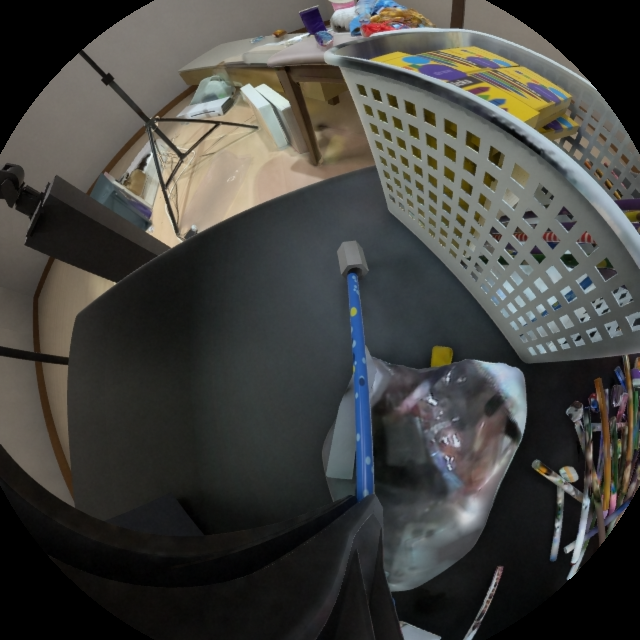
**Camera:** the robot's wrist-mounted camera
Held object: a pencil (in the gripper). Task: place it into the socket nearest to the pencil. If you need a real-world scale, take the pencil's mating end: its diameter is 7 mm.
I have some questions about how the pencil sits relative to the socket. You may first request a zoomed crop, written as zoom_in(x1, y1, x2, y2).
zoom_in(300, 240, 400, 340)
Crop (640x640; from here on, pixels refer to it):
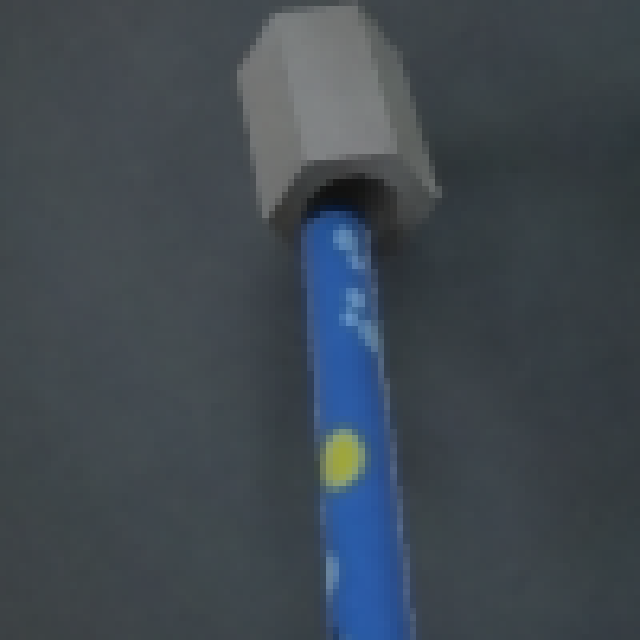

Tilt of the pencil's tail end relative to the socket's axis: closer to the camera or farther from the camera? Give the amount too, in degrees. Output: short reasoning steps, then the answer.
If it were straight, the pencil would be seen about 48° from end-on
It's seen about 39° from end-on
Its tail end leans 48 - 39 = 9° closer to the camera, so its leading end points farther from the camera
So: closer, 9°

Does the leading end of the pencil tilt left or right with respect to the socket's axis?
right

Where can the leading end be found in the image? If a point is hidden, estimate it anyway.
(334, 236)

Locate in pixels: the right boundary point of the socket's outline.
(401, 200)

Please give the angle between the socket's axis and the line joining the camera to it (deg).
47°

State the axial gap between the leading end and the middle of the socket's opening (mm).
2.7 mm

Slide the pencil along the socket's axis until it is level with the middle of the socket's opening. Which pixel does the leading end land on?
(331, 218)

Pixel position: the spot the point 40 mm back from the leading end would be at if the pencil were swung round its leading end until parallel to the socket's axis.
(397, 552)

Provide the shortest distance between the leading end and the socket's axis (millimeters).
2.5 mm
